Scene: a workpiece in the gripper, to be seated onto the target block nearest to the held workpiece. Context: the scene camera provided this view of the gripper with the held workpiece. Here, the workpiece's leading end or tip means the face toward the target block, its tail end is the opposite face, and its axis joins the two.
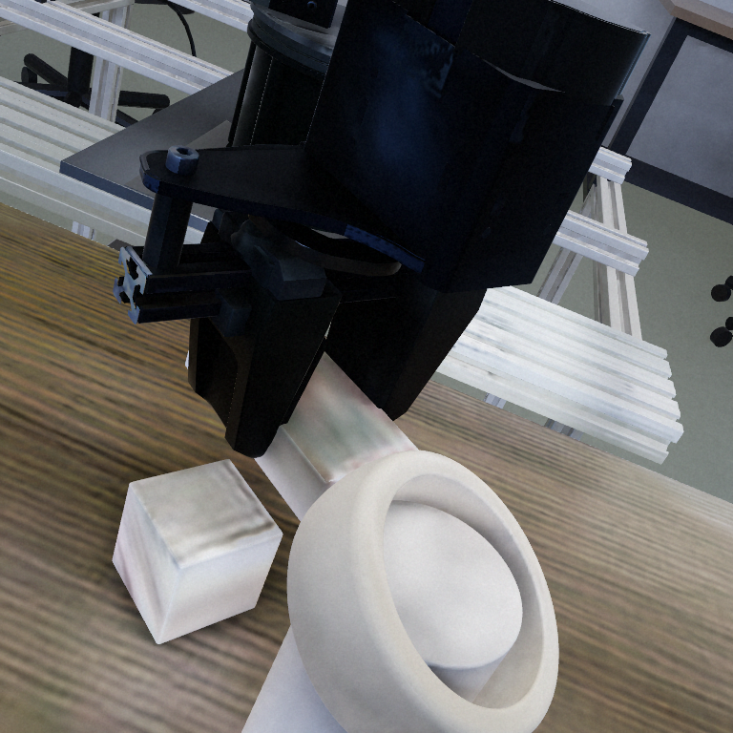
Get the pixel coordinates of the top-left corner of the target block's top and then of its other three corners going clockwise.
(127, 480), (230, 455), (286, 534), (180, 568)
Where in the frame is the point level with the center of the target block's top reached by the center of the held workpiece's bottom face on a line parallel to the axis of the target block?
(271, 482)
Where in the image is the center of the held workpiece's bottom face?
(289, 430)
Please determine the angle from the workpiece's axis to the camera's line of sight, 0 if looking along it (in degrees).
52
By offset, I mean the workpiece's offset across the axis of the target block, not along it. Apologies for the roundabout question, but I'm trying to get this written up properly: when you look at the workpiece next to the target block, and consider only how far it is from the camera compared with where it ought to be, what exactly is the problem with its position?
It's too far from the camera
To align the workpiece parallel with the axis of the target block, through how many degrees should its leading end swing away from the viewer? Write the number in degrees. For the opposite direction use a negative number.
0
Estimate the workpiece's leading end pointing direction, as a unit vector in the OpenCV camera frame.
[-0.32, 0.78, 0.53]
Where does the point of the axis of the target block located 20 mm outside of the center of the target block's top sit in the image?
(225, 446)
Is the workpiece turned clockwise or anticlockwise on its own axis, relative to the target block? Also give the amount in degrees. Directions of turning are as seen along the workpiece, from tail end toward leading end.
0 degrees
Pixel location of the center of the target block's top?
(207, 507)
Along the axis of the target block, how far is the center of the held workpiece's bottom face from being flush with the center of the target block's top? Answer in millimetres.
17.9 mm
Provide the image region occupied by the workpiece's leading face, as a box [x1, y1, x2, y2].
[183, 352, 403, 531]
